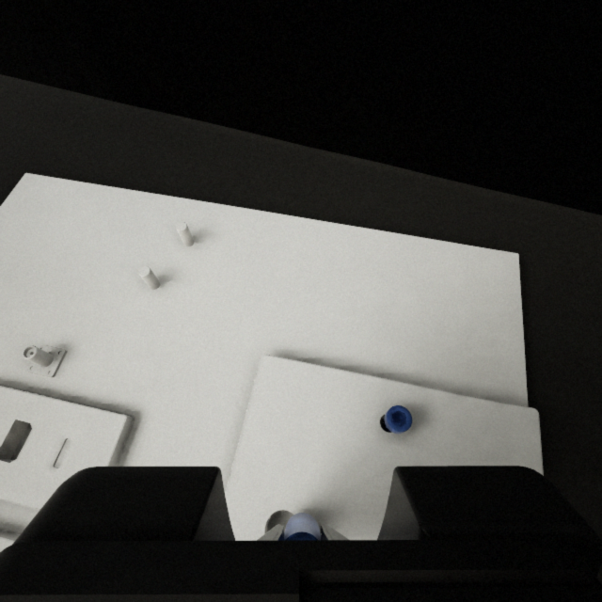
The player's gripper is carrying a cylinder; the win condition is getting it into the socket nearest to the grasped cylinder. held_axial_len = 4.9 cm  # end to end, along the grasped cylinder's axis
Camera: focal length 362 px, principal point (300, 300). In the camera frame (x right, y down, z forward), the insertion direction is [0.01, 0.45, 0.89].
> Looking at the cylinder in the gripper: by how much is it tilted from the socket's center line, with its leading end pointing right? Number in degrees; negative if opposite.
0

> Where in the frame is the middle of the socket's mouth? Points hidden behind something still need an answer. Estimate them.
(282, 530)

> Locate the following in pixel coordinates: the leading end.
(302, 532)

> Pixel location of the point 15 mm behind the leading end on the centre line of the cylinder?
(302, 538)

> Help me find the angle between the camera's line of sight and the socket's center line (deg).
6°

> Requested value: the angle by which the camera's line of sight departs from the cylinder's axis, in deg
9°

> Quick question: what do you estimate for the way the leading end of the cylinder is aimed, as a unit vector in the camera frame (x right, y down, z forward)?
[0.01, 0.40, 0.92]

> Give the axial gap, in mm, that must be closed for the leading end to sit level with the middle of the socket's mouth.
Can't tell exactly when looking along the axis: probably 0 to 10 mm. A side view would help.

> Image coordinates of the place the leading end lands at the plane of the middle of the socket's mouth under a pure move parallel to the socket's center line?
(302, 531)
